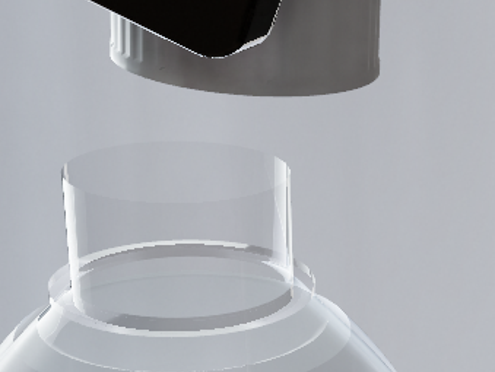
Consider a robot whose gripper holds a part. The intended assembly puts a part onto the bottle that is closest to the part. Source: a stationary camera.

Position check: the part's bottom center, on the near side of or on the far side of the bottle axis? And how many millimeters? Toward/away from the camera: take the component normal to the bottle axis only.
Near side, 2.9 mm
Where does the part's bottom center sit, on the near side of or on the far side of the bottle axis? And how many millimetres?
Near side, 2.9 mm
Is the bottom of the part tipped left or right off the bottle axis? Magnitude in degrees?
Left, 2°
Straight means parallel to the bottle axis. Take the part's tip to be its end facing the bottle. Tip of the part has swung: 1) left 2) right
1
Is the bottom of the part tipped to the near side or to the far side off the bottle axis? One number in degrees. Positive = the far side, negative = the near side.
1
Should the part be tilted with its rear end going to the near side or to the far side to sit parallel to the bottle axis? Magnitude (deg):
Far side, 1°
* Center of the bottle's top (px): [184, 277]
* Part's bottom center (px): [248, 60]
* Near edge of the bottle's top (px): [183, 325]
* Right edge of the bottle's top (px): [315, 275]
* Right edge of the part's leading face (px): [379, 68]
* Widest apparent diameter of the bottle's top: 267 px
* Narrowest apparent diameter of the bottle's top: 90 px
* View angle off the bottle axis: 69°
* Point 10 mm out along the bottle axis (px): [180, 193]
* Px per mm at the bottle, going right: 9.3
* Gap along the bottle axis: 25.8 mm
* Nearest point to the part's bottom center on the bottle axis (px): [173, 52]
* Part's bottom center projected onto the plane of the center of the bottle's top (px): [254, 285]
